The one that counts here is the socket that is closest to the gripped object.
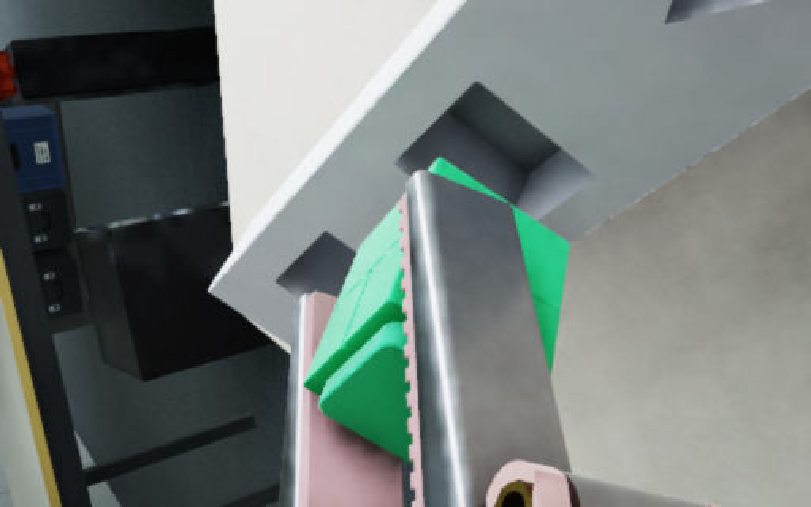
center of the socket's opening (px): (490, 170)
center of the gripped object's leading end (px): (460, 245)
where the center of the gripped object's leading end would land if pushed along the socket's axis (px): (488, 178)
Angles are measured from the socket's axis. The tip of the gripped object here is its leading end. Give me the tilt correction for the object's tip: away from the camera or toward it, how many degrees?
Toward the camera, 6°
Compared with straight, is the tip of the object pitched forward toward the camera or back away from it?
The tip is pitched back away from the camera.
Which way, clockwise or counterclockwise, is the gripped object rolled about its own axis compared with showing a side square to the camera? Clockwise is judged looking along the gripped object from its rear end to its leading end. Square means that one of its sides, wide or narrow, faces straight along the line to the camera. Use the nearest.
clockwise
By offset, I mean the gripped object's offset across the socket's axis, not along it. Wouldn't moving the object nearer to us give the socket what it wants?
Yes
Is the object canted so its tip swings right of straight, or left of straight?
Left
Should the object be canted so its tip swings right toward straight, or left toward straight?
Right
